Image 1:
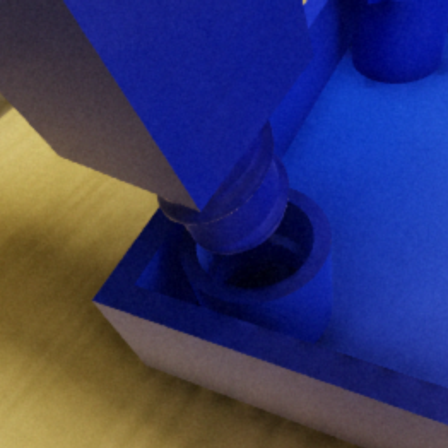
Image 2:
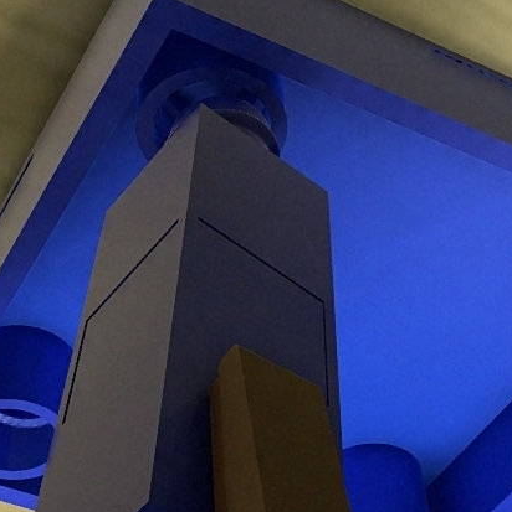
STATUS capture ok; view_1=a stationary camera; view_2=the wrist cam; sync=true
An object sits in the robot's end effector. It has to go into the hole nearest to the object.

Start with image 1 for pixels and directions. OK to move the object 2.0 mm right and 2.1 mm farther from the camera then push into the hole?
No. That move goes the wrong way. Tilt the object's tail end 10° right and 3° farther from the camera, pivoting on its leading end. Move the object 2.0 mm right and 2.1 mm closer to the camera. Then guide it straight in.
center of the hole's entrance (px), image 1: [254, 239]
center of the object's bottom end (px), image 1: [238, 213]
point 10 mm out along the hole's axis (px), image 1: [246, 204]
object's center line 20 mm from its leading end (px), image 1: [195, 134]
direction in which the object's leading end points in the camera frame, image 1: [0.24, 0.40, 0.88]
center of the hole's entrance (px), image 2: [211, 129]
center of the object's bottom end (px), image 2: [221, 138]
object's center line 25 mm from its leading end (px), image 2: [215, 201]
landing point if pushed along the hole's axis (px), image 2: [220, 120]
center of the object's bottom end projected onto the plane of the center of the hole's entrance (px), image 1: [243, 234]

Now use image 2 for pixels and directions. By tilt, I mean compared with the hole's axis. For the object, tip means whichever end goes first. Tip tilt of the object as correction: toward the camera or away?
As correction, the tip should be tilted 9° toward the camera.

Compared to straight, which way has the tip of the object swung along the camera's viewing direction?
Away from the camera
